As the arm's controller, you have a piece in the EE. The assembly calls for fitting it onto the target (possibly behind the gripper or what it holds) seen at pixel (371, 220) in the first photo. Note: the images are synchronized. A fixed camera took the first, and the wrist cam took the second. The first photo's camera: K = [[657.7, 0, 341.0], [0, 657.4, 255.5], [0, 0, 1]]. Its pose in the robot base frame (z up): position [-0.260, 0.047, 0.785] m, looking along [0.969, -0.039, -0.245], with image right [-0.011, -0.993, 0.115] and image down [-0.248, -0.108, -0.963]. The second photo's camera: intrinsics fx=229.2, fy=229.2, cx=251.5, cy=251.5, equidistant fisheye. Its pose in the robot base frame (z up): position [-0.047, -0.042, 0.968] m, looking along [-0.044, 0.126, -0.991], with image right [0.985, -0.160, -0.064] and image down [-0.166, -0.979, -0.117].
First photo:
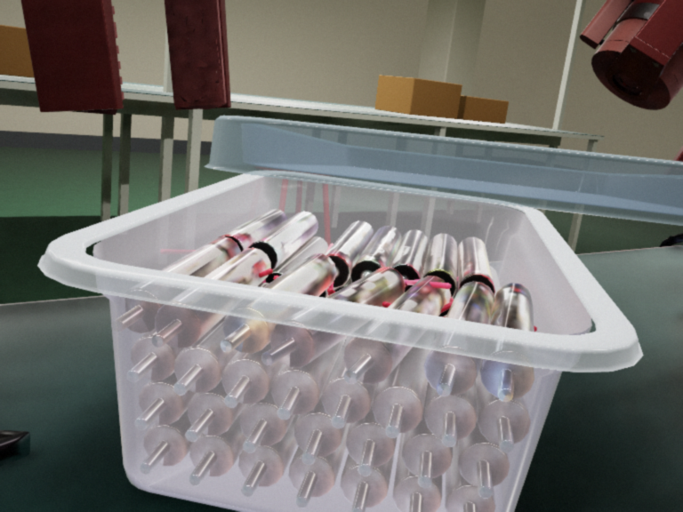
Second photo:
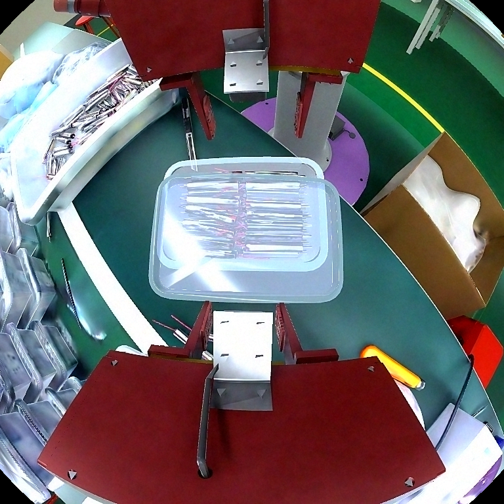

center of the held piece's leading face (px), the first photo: (478, 189)
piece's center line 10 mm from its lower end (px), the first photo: (482, 156)
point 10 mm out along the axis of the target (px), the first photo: (375, 188)
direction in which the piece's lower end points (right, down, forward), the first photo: [-0.11, 0.98, 0.15]
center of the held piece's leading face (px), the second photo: (247, 236)
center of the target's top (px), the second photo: (239, 208)
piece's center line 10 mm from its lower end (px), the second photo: (247, 233)
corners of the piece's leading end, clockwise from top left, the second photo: (161, 177), (335, 183), (340, 302), (150, 297)
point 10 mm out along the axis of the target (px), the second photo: (238, 205)
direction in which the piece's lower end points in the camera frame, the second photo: [-0.03, 0.14, 0.99]
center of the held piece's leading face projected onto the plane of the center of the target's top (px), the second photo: (248, 238)
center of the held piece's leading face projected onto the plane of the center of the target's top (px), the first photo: (471, 228)
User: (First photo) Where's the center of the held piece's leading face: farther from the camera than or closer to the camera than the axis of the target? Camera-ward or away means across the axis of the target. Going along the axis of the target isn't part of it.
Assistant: farther
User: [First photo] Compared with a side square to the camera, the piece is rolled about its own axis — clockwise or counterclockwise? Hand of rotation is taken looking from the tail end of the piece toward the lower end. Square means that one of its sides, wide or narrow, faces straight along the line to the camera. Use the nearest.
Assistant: counterclockwise
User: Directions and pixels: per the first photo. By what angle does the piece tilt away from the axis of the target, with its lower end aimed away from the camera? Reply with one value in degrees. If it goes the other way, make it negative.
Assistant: -5.6
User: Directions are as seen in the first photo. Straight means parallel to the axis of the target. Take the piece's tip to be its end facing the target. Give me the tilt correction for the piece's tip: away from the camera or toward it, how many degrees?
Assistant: Away from the camera, 5.6°
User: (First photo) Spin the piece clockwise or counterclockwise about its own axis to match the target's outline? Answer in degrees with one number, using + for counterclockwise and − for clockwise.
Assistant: 0.4
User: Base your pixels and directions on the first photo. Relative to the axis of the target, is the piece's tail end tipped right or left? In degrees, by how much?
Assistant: 1.1° left
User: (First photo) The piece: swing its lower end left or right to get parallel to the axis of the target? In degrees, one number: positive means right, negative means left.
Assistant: -1.1
